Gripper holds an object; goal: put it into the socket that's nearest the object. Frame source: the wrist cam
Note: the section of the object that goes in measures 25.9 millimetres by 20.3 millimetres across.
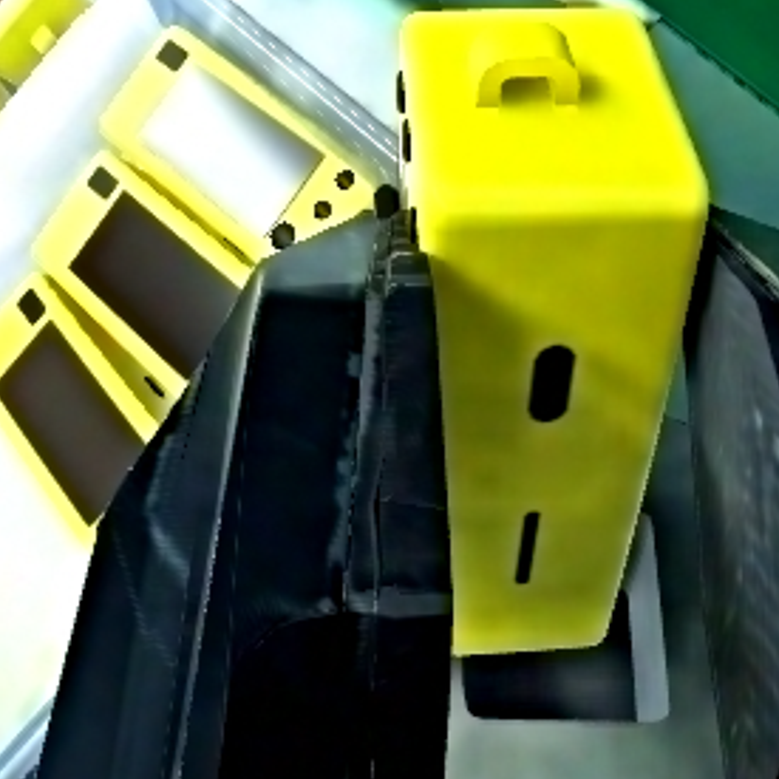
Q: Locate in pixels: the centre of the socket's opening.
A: (563, 609)
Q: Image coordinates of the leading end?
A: (495, 557)
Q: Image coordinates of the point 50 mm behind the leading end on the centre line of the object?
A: (535, 198)
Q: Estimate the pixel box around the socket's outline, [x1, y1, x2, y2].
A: [461, 505, 670, 721]
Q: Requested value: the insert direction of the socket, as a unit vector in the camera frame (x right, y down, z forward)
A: [0.00, 0.75, 0.66]
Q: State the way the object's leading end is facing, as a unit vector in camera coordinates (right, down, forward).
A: [0.03, 0.75, 0.66]
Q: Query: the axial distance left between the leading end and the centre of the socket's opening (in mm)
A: 1.4 mm
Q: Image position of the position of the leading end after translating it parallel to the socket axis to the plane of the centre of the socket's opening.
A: (494, 564)
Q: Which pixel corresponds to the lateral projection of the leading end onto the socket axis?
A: (564, 602)
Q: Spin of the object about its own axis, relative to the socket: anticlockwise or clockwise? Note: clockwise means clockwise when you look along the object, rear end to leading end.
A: anticlockwise
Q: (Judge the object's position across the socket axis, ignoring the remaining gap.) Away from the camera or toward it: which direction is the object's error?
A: Away from the camera.
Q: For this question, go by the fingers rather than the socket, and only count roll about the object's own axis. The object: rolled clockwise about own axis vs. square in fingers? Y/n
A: no
